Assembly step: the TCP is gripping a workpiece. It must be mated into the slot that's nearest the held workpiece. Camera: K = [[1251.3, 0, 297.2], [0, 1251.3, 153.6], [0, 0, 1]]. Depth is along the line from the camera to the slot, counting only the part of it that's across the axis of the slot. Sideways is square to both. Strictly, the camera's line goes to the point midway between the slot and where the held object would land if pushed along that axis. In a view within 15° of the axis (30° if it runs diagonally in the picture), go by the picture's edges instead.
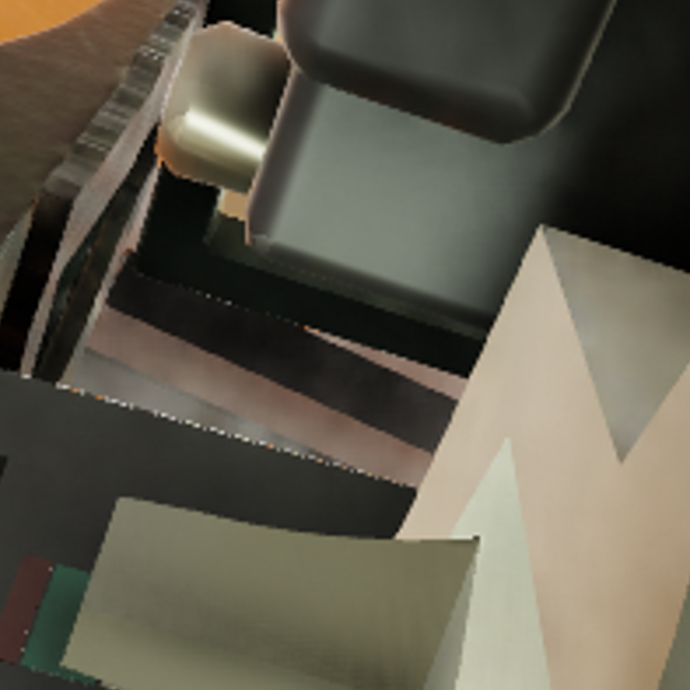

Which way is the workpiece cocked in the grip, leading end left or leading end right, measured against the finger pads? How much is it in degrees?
Unclear from this view: probably between 19° left and 19° right. I'd look again from closer, or from another side.
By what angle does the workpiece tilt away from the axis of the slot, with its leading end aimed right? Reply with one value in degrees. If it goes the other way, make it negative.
5
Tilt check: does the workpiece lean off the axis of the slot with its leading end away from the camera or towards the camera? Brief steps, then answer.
If it were straight, the workpiece would be seen about 63° from end-on
It's seen about 51° from end-on
Its tail end leans 63 - 51 = 12° towards the camera, so its leading end points away from the camera
Answer: away
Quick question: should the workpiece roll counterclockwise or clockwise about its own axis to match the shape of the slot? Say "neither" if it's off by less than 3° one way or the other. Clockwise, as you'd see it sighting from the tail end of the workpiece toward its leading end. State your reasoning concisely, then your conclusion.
Across its leading end, its midline runs from [140, 241] to [644, 403]
Matched to the slot, that would run from [141, 239] to [644, 405]
So it's rolled about 1° counterclockwise
Answer: neither
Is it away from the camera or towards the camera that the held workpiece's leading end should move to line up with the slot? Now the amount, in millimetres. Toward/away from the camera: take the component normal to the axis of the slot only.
0.6 mm away
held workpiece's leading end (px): [395, 323]
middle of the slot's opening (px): [358, 386]
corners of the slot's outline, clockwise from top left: [127, 247], [580, 457], [595, 529], [103, 304]
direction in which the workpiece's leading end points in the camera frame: [-0.29, 0.78, 0.56]
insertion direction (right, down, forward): [-0.44, 0.81, 0.39]
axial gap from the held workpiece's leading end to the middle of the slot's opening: 11.4 mm
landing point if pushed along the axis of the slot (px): [355, 387]
